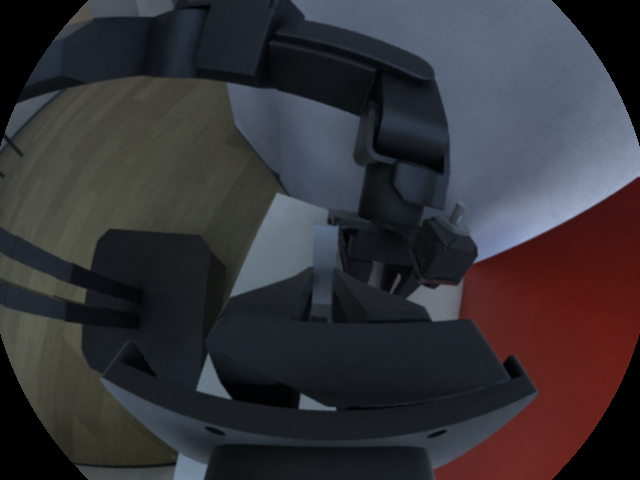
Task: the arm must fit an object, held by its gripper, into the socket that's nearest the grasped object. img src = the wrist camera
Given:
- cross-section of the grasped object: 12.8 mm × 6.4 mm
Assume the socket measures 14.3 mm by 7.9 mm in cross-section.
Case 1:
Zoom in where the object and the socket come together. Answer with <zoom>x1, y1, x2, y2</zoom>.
<zoom>260, 220, 400, 360</zoom>
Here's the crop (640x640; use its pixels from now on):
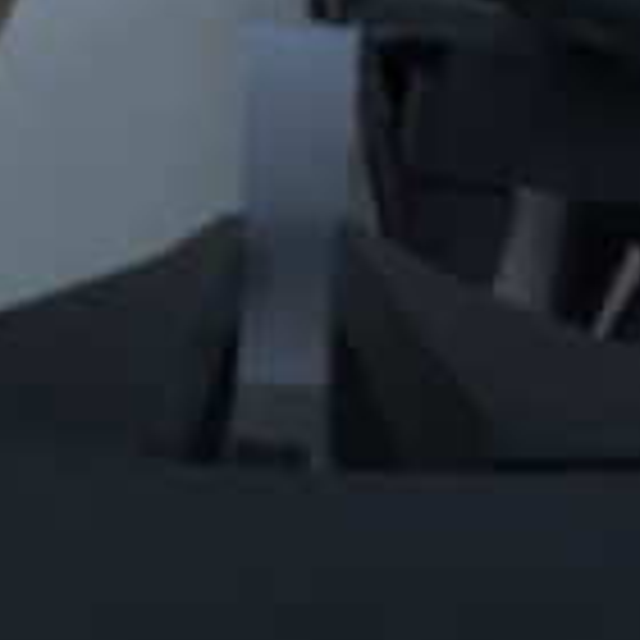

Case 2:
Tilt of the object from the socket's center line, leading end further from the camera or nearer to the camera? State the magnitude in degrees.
12° further

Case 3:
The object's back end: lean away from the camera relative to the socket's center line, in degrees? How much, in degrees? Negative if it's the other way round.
-12

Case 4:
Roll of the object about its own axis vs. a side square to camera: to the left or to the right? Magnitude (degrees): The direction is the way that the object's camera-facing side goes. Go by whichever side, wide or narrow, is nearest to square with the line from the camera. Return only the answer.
1° right

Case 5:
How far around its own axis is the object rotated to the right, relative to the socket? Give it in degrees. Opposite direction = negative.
-1

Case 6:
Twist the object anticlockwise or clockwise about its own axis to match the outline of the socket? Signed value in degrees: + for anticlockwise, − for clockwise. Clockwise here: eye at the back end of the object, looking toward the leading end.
1

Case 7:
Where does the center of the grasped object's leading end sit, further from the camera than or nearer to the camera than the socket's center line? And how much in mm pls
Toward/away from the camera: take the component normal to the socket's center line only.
4.2 mm nearer

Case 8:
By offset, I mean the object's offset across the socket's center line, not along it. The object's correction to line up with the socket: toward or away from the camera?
Away

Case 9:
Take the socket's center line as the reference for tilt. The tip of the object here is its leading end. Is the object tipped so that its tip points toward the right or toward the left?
Its tip points toward the right.

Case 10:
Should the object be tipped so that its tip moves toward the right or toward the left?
Its tip should move toward the left.
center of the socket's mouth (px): (257, 454)
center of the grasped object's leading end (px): (280, 369)
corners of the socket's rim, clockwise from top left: (210, 433), (304, 447), (306, 474), (208, 460)
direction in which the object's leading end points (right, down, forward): [-0.05, 0.92, 0.38]

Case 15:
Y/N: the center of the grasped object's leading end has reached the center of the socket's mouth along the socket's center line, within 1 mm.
no
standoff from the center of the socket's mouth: 16.7 mm
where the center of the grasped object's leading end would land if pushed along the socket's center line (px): (259, 469)
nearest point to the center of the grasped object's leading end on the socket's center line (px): (277, 355)
